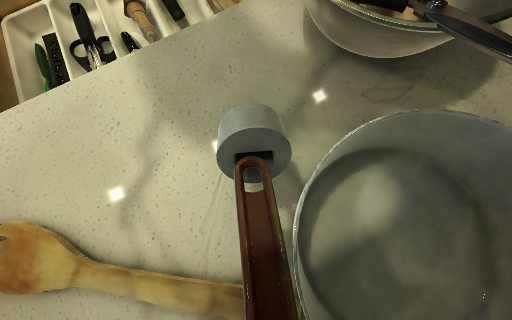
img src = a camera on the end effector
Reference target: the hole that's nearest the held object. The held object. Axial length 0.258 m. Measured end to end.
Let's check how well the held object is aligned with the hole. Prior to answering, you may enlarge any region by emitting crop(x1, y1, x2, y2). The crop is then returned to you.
crop(140, 100, 340, 300)
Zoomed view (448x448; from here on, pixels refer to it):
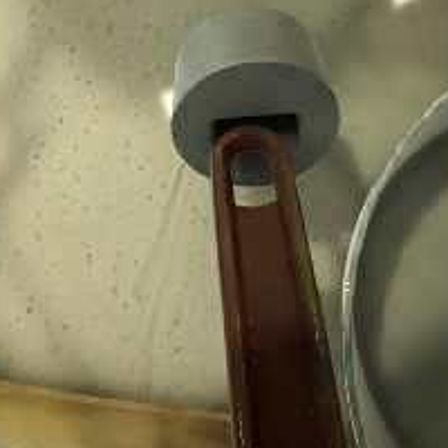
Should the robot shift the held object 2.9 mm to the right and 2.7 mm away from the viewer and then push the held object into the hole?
No. Tilt the held object's tail end 14° toward the viewer, pivoting on its leading end. Then make that move, and slide it straight in.
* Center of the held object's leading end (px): (245, 129)
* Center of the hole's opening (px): (256, 131)
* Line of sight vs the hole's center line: 42°
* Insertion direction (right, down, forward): [-0.09, -0.67, 0.74]
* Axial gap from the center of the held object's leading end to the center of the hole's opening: 1.4 mm
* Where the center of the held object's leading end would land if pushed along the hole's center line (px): (245, 125)
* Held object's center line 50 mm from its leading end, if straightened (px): (264, 307)
